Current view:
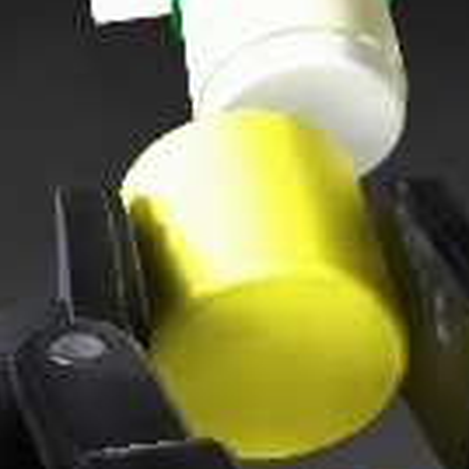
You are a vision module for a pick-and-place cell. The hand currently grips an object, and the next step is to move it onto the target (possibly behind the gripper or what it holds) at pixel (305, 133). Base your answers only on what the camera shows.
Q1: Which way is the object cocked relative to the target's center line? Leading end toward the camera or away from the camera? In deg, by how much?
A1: away, 10.3°

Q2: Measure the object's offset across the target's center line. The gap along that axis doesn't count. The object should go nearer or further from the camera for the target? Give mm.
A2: Nearer, 4 mm.

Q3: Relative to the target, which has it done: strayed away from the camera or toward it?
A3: away

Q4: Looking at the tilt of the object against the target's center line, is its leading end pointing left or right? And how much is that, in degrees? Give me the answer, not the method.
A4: left, 3.7°

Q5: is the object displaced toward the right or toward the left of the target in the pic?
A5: toward the left

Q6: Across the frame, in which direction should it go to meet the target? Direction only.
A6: right
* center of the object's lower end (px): (236, 209)
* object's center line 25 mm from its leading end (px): (268, 346)
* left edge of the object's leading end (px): (118, 233)
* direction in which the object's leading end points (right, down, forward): [-0.02, -0.63, 0.77]
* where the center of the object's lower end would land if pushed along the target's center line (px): (231, 168)
